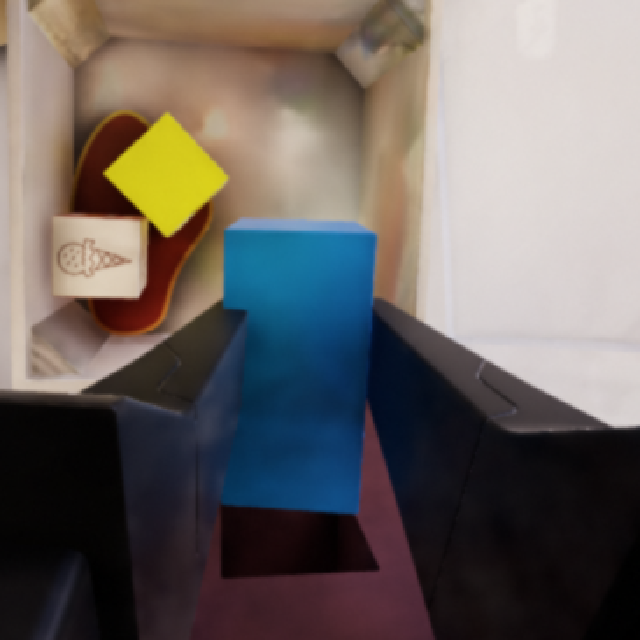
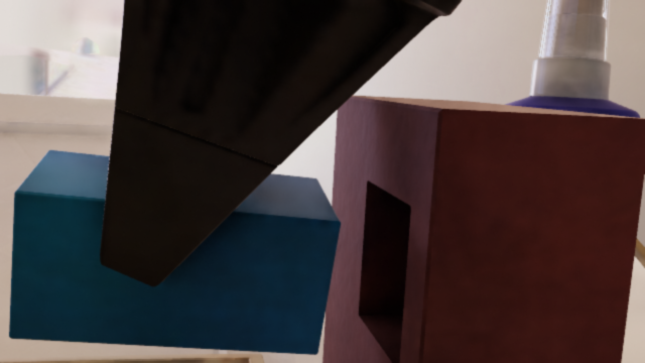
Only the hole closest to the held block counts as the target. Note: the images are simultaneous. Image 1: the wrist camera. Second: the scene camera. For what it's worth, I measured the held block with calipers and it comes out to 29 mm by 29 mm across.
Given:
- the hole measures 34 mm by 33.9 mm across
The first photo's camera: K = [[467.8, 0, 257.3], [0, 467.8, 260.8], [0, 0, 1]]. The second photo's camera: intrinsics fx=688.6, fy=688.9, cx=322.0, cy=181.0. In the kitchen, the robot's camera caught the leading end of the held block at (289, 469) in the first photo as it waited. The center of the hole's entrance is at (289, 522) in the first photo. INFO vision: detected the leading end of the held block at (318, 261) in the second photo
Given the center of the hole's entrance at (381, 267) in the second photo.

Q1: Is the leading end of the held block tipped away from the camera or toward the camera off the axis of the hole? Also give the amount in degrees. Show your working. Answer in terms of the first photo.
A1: If it were straight, the held block would be seen about 61° from end-on
It's seen about 57° from end-on
Its rear end leans 61 - 57 = 4° toward the camera, so its leading end points away from the camera
Answer: 4° away

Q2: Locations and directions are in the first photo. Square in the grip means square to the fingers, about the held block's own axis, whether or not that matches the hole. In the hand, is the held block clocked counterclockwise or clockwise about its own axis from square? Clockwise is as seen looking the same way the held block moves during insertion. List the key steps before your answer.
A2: Across its leading end, its midline runs from (229, 465) to (350, 473)
Square in the fingers, that would run from (228, 467) to (349, 471)
So it's rolled about 3° clockwise
Answer: clockwise

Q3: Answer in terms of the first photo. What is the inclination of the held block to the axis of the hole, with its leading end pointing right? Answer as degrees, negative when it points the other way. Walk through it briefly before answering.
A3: Leading end at (289, 469)
50 mm back along its center line: (297, 264)
If it were straight, that would be at (293, 261)
The difference has a component of 3.3 px right
At about 4.43 px/mm, that's 3.3 / 4.43 = 0.7 mm
Its rear end leans asin(0.7 / 50) = 1° that way, so its leading end points left
Answer: -1

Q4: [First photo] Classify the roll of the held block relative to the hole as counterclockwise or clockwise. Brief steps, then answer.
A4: Across its leading end, its midline runs from (229, 465) to (350, 473)
Matched to the hole, that would run from (228, 471) to (348, 467)
So it's rolled about 9° clockwise
Answer: clockwise

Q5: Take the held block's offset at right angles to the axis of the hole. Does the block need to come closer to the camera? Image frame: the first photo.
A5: No.
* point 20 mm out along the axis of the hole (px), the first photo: (291, 444)
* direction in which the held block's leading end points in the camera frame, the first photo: [-0.02, 0.99, 0.17]
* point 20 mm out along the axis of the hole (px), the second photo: (292, 267)
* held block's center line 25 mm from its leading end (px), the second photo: (201, 251)
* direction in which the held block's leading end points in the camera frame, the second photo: [0.97, 0.10, 0.20]
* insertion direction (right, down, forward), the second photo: [0.98, 0.03, 0.20]
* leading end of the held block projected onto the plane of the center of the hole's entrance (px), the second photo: (382, 261)
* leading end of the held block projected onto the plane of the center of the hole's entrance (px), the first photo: (288, 526)

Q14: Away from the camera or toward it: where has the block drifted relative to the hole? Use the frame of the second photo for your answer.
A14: Toward it

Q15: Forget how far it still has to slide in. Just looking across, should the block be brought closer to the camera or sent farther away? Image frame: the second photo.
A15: farther away
